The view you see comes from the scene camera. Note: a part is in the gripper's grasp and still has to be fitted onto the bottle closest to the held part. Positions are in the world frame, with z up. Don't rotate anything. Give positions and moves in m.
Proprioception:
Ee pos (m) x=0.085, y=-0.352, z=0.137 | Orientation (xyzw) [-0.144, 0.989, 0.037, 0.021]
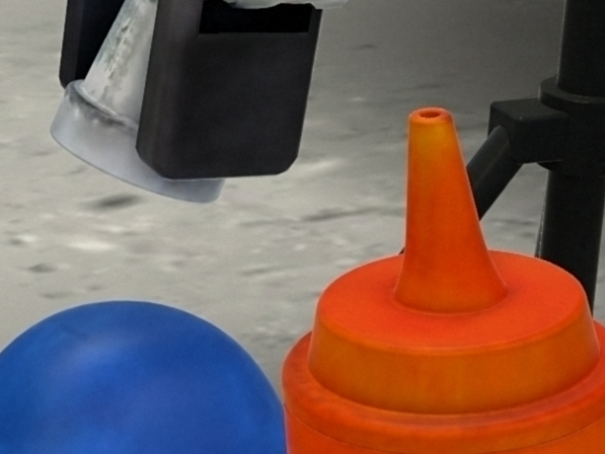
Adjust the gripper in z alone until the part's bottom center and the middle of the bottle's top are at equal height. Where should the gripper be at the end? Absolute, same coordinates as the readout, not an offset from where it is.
x=0.085, y=-0.352, z=0.113

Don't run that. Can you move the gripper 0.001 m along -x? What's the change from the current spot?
x=-0.001, y=0.000, z=0.000
